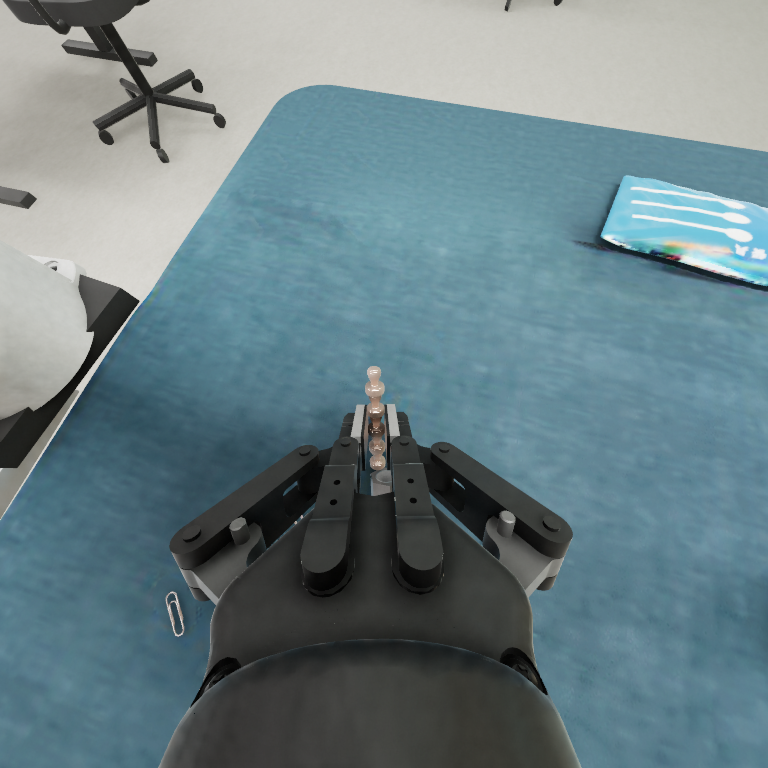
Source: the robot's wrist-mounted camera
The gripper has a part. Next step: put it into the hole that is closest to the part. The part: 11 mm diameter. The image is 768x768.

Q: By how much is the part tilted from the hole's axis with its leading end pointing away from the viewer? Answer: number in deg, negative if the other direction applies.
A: 21
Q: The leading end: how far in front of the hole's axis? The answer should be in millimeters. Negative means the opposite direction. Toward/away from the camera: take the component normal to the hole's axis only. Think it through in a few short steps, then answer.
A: Leading end at [377, 464], hole at [386, 476]
Gap along the axis ≈ 6.4 mm
Pushed straight in, it lands at [377, 472]
Its miss has a component of 4.0 px away from the viewer
Scale that way ≈ 0.8 px/mm
Offset = 4.0 / 0.8 = 5.0 mm
Answer: -5.0
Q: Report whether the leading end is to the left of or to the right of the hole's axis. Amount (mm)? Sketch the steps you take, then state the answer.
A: Leading end at [377, 464], hole at [386, 476]
Gap along the axis ≈ 6.4 mm
Pushed straight in, it lands at [377, 472]
Its miss has a component of 8.4 px to the left
Scale that way ≈ 1.41 px/mm
Offset = 8.4 / 1.41 = 6.0 mm
Answer: left, 6.0 mm
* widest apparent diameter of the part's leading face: 15 px
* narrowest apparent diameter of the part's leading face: 12 px
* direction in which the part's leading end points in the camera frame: [0.01, 0.82, 0.57]
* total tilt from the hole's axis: 21 deg
